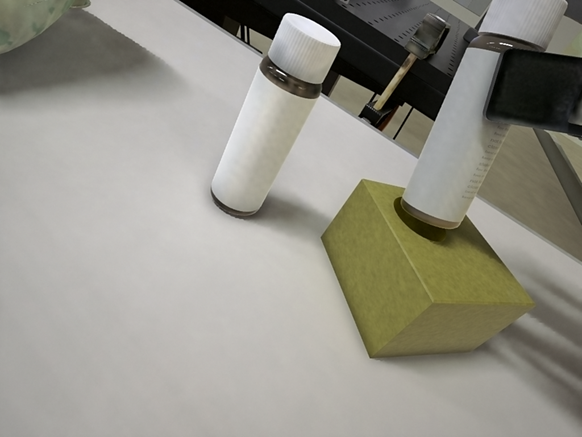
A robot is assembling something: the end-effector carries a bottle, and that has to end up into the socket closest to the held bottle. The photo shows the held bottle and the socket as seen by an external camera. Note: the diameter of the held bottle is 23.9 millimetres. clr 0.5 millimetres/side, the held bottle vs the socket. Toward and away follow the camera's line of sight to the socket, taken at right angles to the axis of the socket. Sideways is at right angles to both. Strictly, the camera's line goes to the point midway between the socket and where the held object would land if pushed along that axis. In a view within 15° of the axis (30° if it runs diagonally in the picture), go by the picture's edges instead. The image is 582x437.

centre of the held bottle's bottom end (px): (427, 215)
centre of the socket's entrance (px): (419, 218)
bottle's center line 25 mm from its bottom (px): (456, 155)
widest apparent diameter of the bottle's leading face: 63 px
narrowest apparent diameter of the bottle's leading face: 16 px
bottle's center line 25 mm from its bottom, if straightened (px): (472, 166)
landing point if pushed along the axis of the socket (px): (421, 223)
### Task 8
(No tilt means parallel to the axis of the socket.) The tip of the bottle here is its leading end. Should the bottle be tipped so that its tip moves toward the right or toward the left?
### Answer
Its tip should move toward the left.
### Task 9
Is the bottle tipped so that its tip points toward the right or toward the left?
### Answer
Its tip points toward the right.
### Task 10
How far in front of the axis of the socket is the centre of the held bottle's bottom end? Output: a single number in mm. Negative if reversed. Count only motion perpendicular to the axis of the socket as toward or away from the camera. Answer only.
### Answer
+3
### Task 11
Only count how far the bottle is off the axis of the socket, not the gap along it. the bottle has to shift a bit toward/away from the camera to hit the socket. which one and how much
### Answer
away, 3 mm
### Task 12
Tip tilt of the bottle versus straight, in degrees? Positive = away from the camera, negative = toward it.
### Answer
-8°
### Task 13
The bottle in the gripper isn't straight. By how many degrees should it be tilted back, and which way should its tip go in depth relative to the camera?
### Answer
8°, tip away from the camera
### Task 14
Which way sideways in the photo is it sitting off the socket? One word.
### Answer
right
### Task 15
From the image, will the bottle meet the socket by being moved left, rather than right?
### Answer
Yes
